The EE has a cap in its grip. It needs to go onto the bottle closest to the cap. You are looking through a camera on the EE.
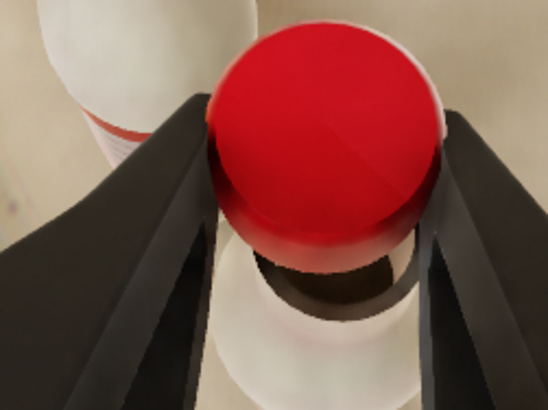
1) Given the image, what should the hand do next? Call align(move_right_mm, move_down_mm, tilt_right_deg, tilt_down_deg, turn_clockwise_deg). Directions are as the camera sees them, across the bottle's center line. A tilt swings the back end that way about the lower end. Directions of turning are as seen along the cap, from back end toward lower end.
align(2.4, 6.4, 0, -1, 0)
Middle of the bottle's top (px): [341, 232]
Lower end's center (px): [322, 164]
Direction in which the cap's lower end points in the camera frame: [-0.08, 0.40, 0.91]
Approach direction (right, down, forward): [-0.07, 0.42, 0.91]
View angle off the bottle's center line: 13°
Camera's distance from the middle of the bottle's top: 12.1 cm
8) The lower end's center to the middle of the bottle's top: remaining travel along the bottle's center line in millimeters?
Can't tell exactly from nearly end-on: about 1 to 14 mm. A side view would help.
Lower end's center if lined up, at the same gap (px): [343, 219]
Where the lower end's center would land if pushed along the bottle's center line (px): [321, 180]
